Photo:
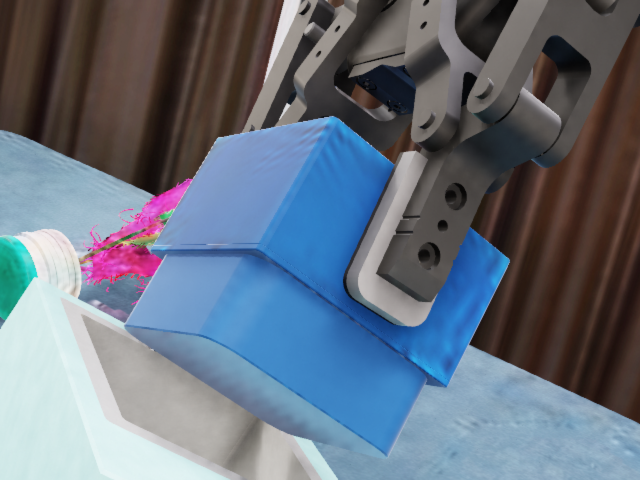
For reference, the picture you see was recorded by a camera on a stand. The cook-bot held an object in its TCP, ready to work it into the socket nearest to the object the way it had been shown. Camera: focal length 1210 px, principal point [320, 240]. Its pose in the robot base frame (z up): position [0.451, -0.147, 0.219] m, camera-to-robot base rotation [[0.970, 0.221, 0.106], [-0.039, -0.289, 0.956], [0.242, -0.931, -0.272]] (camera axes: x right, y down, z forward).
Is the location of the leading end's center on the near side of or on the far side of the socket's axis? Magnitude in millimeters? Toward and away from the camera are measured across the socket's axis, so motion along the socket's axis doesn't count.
13.4 mm to the near side
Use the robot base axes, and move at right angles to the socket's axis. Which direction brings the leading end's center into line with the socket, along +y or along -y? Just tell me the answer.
+y
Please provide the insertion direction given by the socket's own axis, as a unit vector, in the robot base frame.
[-0.35, -0.13, -0.93]
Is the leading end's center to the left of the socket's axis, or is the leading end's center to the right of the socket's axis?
right
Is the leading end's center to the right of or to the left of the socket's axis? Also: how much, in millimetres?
6.9 mm right
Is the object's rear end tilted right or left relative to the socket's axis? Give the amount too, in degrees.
5 degrees left
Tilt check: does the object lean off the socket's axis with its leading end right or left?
right
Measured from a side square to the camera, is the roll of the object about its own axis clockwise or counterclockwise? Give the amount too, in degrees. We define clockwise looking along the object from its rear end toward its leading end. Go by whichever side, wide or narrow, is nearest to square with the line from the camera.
27 degrees counterclockwise
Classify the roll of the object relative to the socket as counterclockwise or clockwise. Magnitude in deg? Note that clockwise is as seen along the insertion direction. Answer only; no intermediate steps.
1 degree clockwise
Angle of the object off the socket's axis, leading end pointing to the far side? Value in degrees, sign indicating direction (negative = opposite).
-22
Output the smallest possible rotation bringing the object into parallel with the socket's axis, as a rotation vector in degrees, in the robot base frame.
[21, 1, -8]
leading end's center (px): [250, 391]
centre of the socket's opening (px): [203, 413]
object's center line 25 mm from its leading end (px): [297, 307]
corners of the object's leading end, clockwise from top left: [113, 324], [212, 337], [400, 463], [280, 432]
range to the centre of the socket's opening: 32.6 cm
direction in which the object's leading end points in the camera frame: [-0.46, 0.84, -0.29]
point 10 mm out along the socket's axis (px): [224, 382]
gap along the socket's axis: 15.2 mm
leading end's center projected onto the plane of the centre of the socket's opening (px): [217, 439]
